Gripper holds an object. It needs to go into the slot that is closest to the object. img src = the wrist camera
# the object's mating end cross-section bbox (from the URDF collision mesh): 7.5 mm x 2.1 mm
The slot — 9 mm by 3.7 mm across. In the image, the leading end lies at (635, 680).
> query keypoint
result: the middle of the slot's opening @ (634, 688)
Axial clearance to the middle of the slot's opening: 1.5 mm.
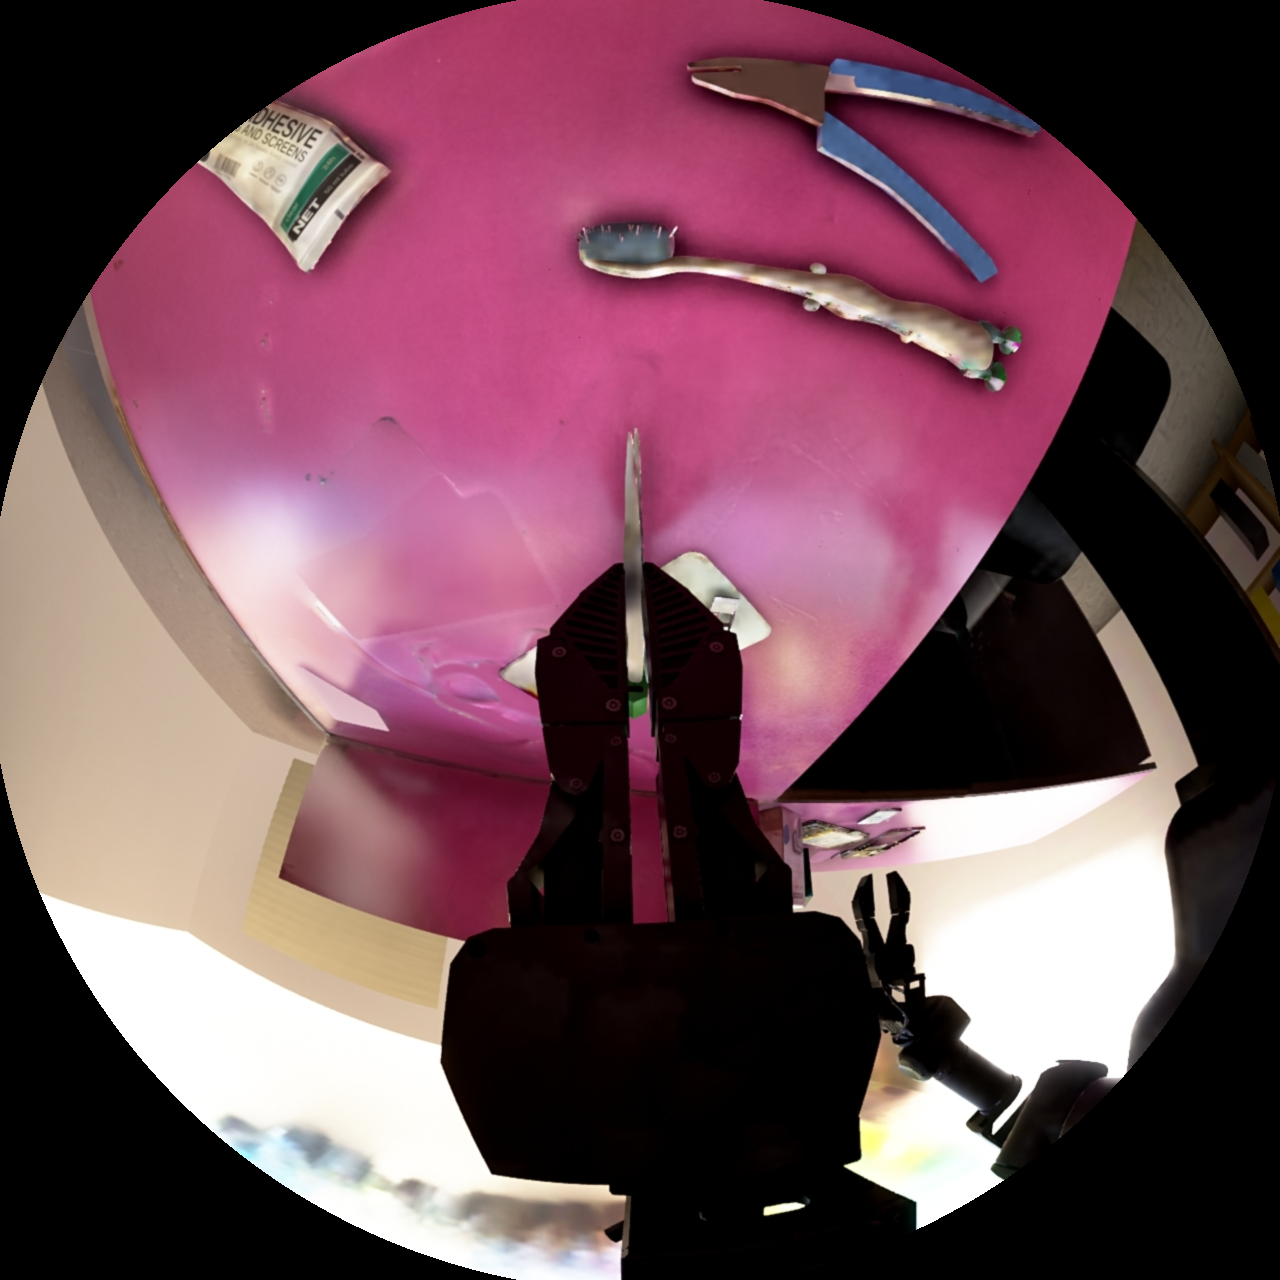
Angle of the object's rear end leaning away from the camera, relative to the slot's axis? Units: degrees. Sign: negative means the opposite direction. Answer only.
0.1

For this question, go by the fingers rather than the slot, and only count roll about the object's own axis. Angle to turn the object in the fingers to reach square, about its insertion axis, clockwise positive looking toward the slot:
-9.6°

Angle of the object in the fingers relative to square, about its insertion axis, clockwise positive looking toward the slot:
+9.6°

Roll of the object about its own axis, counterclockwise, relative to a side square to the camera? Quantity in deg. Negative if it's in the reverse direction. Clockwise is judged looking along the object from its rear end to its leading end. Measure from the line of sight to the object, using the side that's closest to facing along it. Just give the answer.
-7.8

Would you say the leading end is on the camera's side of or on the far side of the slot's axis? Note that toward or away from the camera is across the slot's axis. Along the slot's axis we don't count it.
far side

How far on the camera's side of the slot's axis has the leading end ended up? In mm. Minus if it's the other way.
-4
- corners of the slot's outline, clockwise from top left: (625, 685), (643, 686), (642, 692), (625, 691)
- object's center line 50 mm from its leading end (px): (634, 616)
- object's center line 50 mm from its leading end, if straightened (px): (635, 616)
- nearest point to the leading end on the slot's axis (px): (634, 687)
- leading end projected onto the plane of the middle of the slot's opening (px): (635, 682)
